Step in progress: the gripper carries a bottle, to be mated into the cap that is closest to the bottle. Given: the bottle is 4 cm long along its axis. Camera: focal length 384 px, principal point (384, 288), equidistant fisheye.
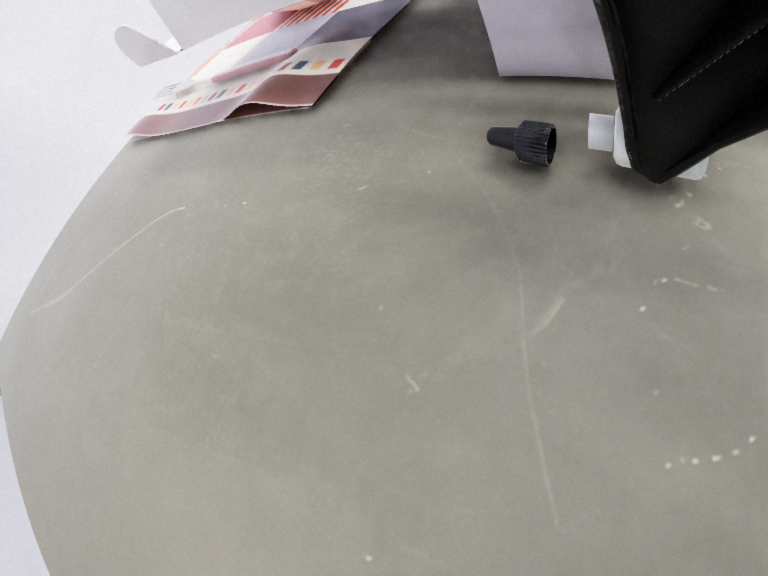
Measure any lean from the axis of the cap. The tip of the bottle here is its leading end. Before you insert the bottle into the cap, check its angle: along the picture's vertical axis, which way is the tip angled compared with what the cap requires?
Down
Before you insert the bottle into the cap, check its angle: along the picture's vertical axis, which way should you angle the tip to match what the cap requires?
Up
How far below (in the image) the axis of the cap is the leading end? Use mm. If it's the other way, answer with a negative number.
-7.6
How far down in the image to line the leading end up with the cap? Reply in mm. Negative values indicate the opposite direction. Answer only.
7.6
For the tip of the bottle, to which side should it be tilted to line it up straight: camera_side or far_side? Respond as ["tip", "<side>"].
["tip", "far_side"]
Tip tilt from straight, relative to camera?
6° toward the camera.
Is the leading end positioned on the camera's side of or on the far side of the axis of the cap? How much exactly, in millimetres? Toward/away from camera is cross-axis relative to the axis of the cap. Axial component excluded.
camera's side, 1.0 mm
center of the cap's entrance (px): (551, 145)
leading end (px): (589, 130)
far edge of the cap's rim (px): (555, 146)
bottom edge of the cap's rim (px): (549, 163)
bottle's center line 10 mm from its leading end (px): (618, 134)
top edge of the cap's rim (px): (553, 127)
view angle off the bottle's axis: 88°
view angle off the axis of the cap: 76°
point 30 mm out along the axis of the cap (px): (636, 164)
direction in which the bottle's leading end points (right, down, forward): [-0.85, -0.19, 0.49]
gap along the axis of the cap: 12.5 mm
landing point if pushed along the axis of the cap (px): (553, 124)
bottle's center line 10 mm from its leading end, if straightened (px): (617, 136)
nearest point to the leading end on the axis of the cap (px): (586, 152)
